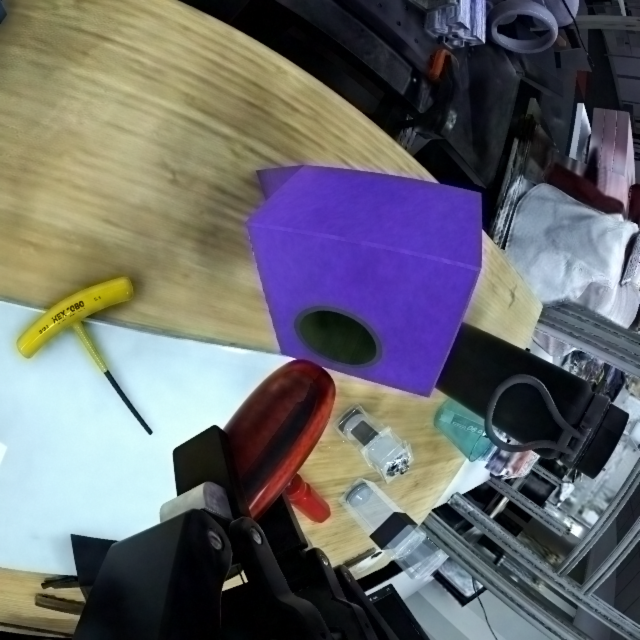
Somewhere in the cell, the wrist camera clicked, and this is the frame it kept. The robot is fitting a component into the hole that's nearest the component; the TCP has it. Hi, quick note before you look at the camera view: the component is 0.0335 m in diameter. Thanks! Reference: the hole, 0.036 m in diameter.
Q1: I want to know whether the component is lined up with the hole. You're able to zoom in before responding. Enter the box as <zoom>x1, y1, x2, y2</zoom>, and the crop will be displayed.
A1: <zoom>200, 250, 460, 510</zoom>
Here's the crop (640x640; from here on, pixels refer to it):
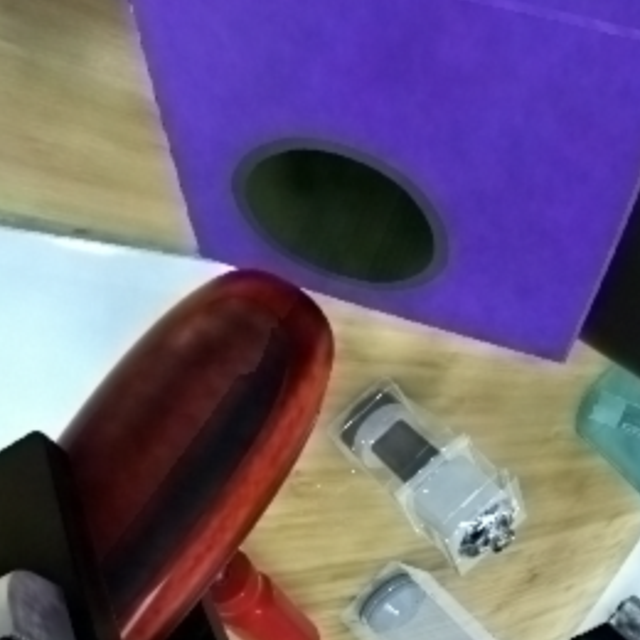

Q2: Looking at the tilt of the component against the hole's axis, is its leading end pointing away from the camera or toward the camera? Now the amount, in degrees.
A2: 3° toward

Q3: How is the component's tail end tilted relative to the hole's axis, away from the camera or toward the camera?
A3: away

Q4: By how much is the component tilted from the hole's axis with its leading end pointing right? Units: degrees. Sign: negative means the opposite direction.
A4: 9

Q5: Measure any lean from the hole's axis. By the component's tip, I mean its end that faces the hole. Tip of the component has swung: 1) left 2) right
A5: 2

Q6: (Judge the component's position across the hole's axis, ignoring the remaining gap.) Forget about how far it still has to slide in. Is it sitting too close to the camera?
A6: No

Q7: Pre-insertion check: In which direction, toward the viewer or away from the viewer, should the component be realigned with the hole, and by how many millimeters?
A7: Toward the viewer, 6 mm

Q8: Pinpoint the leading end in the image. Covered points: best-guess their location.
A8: [290, 296]

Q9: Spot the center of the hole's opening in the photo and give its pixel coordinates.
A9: [337, 221]

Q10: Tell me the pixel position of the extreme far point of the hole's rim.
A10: [315, 267]

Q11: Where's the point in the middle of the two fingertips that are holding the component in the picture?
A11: [75, 525]

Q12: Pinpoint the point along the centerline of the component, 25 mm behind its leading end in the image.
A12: [208, 409]

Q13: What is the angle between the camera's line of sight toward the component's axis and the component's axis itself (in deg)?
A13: 66

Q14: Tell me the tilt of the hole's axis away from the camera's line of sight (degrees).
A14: 56

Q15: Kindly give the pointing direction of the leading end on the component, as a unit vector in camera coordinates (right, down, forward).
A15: [0.53, -0.67, 0.52]

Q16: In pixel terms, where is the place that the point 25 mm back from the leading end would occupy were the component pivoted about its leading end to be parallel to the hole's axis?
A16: [230, 420]

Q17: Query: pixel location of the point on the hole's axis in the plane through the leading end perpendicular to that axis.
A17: [307, 286]

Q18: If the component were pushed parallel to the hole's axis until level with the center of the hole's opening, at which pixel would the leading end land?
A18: [320, 233]
